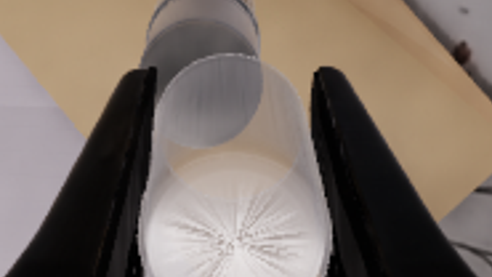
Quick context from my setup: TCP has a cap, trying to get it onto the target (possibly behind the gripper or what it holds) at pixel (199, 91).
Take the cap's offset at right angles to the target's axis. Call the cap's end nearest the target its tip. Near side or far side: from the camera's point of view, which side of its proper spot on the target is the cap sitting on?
Far side
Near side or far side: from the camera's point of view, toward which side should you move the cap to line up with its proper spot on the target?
Near side
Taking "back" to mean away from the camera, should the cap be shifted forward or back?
forward
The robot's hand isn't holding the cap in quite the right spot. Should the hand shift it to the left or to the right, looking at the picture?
It should shift it to the left.
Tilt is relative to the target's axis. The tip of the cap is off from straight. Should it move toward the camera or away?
away
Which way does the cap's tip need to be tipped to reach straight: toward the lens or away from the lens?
Away from the lens, by 5°.
